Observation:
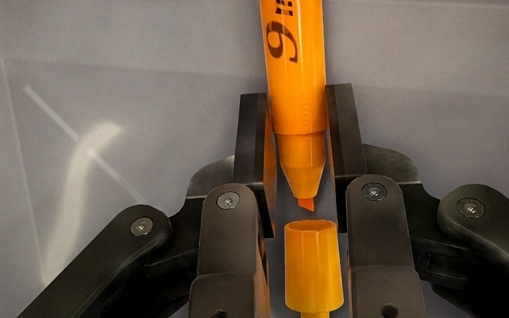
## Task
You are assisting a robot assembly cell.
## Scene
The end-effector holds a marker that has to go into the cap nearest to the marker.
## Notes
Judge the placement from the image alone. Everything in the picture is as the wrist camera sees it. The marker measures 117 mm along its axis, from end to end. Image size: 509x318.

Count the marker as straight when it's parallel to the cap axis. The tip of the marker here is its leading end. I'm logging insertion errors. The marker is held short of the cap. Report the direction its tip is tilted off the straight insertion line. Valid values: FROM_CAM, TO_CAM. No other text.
FROM_CAM
